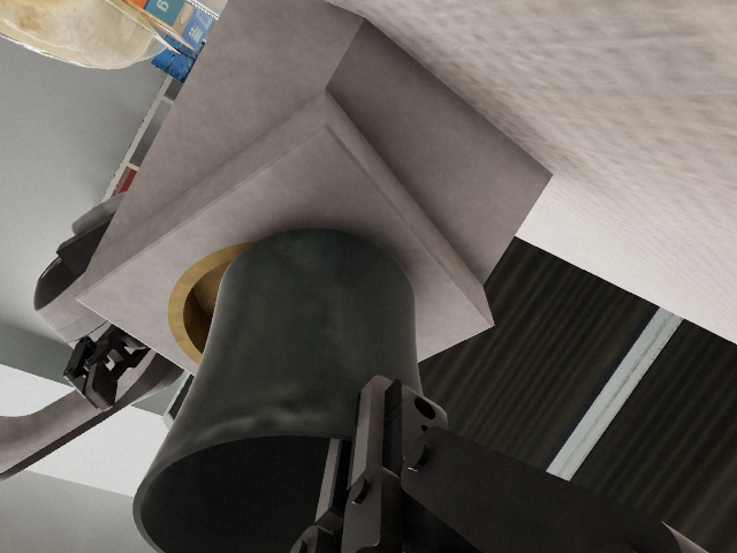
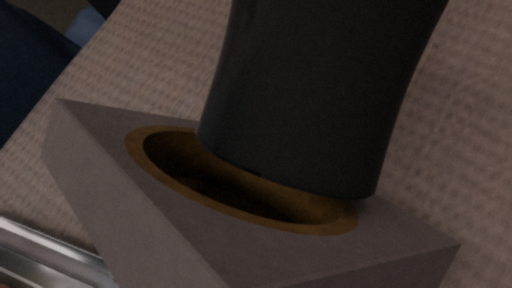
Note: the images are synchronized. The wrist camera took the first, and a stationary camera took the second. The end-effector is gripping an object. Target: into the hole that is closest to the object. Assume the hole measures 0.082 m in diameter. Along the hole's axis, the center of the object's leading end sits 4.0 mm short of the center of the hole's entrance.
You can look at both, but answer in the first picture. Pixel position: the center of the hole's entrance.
(279, 324)

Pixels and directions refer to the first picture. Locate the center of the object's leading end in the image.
(317, 304)

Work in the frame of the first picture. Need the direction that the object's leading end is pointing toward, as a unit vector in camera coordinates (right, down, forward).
[-0.03, -0.64, 0.77]

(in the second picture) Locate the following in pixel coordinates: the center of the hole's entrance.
(245, 170)

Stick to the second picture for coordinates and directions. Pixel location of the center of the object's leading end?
(283, 162)

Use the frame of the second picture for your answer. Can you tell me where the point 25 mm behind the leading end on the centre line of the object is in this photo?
(301, 108)

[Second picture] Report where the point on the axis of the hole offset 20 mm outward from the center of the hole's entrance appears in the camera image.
(262, 123)

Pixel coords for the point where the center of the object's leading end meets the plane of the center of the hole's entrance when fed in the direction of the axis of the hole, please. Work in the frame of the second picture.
(280, 170)

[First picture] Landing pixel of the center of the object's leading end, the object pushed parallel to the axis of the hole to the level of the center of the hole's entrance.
(317, 298)

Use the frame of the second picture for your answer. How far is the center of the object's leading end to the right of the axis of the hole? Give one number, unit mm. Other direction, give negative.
13.7

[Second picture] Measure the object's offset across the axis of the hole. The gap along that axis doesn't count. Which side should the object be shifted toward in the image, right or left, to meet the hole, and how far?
Left, 13.7 mm

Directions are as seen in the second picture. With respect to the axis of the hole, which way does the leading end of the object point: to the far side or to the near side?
Near side

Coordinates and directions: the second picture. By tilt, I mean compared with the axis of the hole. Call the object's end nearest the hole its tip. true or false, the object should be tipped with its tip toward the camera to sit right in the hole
false

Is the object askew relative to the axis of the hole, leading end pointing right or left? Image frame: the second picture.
Right

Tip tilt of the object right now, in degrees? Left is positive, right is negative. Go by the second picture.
-3°

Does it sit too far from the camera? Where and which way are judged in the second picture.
Yes.

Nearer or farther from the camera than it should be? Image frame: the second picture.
farther

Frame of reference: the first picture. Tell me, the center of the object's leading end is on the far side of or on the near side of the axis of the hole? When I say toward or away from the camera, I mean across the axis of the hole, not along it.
Near side

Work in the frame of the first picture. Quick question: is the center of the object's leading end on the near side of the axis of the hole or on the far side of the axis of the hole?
Near side
